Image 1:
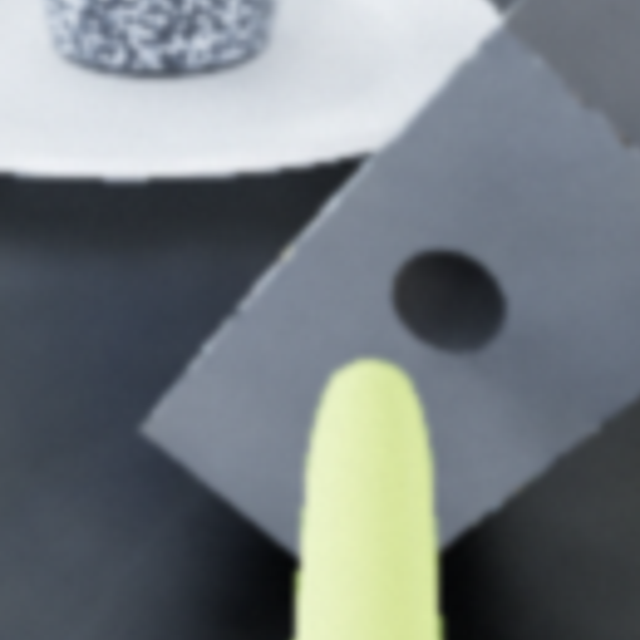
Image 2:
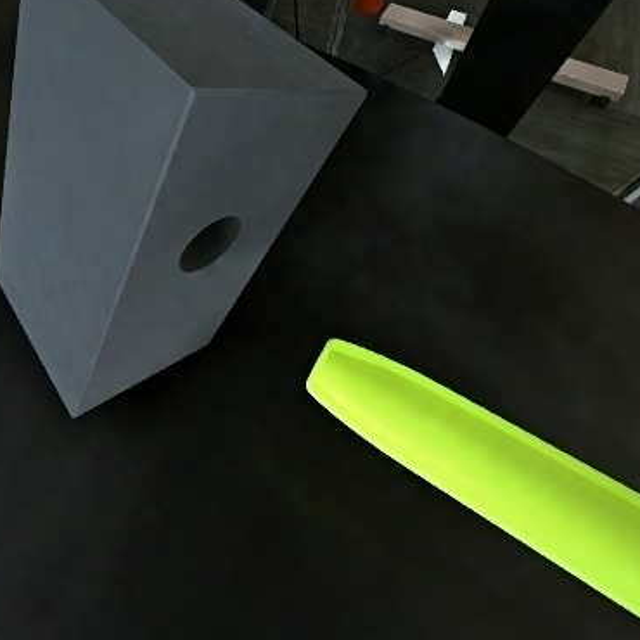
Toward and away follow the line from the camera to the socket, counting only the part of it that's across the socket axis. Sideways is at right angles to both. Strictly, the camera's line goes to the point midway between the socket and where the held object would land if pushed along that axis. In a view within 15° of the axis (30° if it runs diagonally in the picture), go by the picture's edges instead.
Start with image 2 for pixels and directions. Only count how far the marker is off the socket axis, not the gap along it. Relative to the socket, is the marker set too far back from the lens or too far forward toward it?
Too far forward toward the lens, 4 mm.
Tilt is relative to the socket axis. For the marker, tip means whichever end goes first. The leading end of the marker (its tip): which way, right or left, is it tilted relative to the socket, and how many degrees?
Left, 19°
